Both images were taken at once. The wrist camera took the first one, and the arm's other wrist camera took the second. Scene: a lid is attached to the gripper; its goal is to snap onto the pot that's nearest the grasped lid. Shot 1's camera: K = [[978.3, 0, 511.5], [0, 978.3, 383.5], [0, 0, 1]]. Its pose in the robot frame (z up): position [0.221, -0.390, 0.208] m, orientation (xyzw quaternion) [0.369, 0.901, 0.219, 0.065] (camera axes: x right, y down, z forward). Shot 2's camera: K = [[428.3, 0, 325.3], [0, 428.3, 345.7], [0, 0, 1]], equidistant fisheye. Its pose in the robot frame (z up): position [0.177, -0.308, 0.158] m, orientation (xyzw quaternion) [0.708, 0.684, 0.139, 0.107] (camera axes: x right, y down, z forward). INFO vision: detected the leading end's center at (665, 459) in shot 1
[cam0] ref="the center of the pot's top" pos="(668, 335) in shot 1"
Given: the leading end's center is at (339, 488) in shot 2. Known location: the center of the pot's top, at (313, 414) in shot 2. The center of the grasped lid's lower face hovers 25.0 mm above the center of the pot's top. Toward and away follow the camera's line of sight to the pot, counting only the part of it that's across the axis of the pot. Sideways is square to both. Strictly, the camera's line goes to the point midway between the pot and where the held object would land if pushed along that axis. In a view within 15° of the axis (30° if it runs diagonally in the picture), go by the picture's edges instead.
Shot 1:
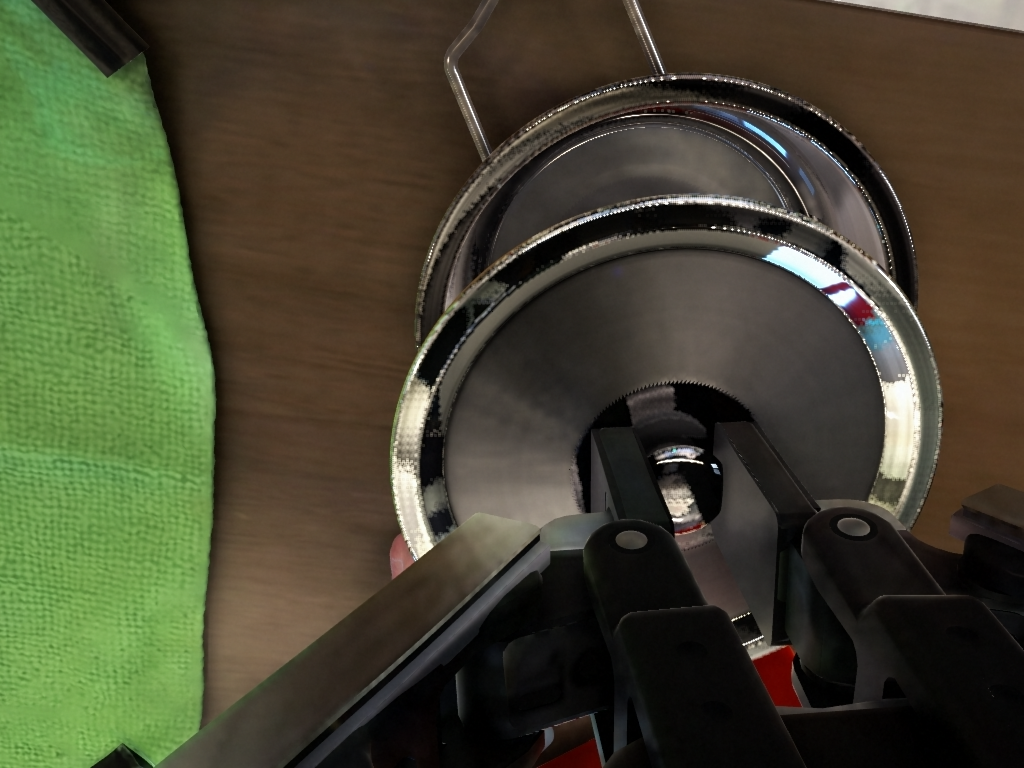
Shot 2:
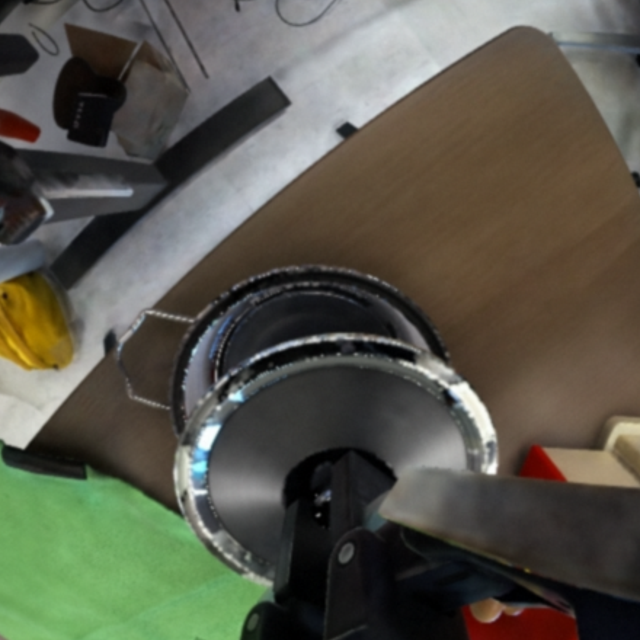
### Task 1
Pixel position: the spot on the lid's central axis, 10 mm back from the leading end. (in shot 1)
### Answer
(676, 488)
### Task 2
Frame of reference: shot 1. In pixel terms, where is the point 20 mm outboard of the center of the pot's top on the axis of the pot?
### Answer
(689, 379)
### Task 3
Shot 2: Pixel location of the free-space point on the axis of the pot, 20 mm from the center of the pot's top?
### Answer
(315, 446)
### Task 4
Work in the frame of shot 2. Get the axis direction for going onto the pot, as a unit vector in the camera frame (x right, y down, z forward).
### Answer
[-0.05, -0.34, 0.94]
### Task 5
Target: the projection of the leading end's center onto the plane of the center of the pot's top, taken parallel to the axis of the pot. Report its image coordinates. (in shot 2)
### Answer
(334, 444)
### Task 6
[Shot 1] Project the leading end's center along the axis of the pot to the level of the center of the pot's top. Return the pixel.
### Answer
(642, 396)
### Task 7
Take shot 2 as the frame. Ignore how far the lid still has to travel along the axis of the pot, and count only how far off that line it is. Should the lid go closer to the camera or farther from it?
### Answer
Closer
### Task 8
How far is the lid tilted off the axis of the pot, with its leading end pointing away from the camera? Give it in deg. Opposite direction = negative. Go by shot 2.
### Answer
1.1
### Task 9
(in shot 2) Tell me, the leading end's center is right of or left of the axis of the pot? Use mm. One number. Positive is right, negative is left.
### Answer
6
